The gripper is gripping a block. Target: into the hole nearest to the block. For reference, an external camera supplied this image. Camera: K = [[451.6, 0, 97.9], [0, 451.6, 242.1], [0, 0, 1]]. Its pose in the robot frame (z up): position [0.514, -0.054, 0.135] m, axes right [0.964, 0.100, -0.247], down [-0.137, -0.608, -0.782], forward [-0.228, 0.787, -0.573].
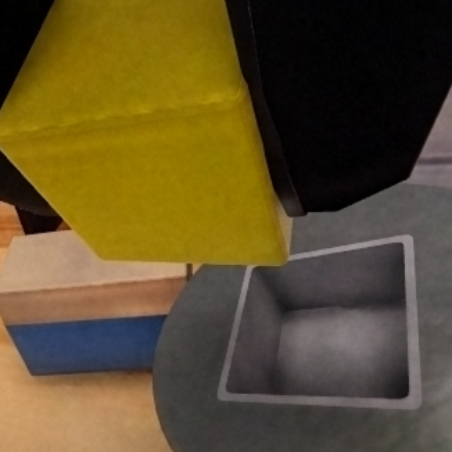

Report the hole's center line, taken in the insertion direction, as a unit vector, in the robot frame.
[0.40, 0.00, -0.92]

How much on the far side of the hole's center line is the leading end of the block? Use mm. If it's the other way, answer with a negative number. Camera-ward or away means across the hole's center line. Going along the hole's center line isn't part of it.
-0.2

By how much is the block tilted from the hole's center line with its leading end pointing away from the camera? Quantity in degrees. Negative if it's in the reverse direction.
21

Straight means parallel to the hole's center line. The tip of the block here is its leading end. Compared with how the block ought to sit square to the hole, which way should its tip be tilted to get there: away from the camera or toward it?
Toward it

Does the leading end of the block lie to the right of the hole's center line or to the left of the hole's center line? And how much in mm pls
Left, 2.2 mm

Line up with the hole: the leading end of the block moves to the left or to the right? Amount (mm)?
Right, 2.2 mm

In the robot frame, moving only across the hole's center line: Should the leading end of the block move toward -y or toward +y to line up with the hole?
+y
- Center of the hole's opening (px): [312, 317]
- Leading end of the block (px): [201, 182]
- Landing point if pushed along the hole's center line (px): [302, 324]
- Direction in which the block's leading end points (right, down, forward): [0.44, 0.51, 0.74]

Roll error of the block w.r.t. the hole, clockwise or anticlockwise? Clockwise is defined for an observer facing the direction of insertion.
Clockwise
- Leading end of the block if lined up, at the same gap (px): [213, 173]

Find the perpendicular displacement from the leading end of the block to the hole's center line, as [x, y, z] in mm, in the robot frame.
[2.0, 0.6, 0.9]
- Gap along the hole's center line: 37.4 mm
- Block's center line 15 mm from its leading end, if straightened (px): [146, 104]

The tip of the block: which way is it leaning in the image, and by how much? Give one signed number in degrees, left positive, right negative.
8°

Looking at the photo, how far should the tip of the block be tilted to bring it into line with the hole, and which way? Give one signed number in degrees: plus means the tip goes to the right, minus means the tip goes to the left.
8°

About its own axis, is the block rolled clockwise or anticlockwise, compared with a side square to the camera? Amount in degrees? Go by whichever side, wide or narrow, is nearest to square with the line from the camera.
Clockwise, 28 deg
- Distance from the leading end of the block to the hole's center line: 2.2 mm
